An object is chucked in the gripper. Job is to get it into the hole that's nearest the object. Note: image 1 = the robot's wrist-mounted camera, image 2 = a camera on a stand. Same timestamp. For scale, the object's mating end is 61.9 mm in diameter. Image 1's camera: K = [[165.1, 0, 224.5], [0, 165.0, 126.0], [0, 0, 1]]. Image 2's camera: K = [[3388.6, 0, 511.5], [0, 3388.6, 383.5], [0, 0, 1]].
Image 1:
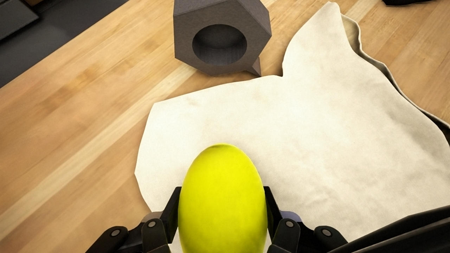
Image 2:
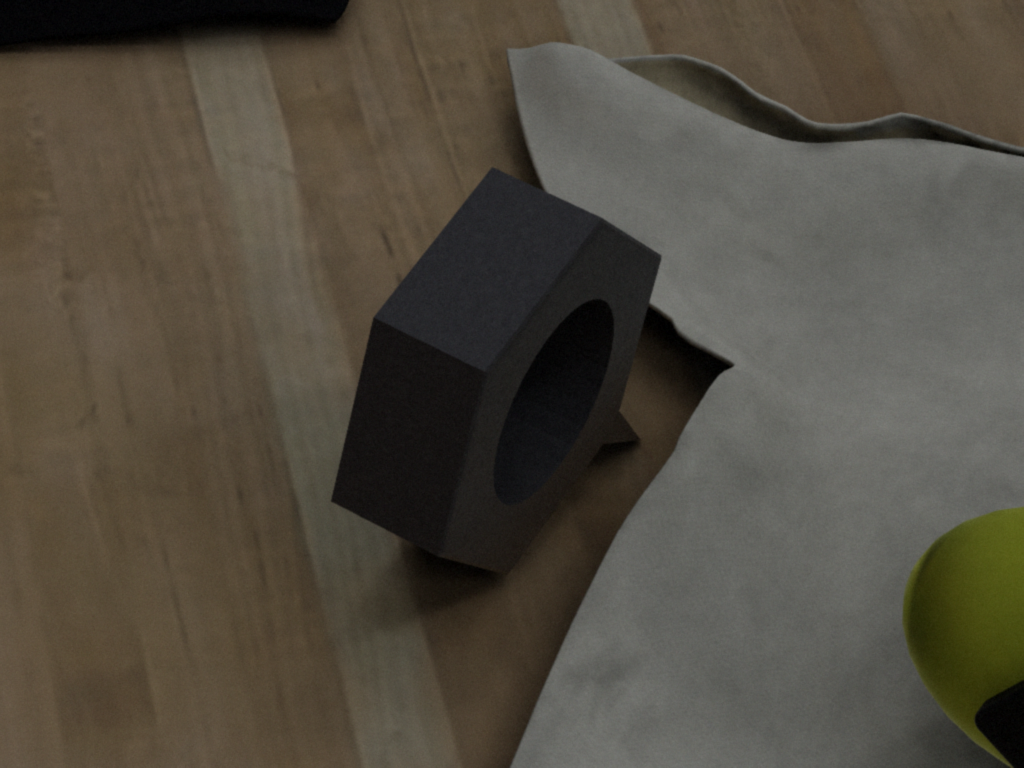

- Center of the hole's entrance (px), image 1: [219, 48]
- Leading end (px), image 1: [221, 144]
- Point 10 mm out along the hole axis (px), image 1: [219, 55]
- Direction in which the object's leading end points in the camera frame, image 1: [-0.03, -0.93, 0.37]
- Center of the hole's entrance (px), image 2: [554, 402]
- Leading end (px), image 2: [912, 577]
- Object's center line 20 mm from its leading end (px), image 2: [980, 605]
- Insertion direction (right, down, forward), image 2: [-0.84, -0.41, 0.35]
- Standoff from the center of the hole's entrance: 112 mm
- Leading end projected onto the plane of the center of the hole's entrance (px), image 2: [554, 402]
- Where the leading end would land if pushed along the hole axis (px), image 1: [219, 48]
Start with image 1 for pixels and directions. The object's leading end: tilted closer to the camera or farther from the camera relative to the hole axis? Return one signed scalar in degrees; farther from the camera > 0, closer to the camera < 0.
5
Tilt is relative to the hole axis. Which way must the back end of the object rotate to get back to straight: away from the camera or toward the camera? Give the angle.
Away from the camera, 5°
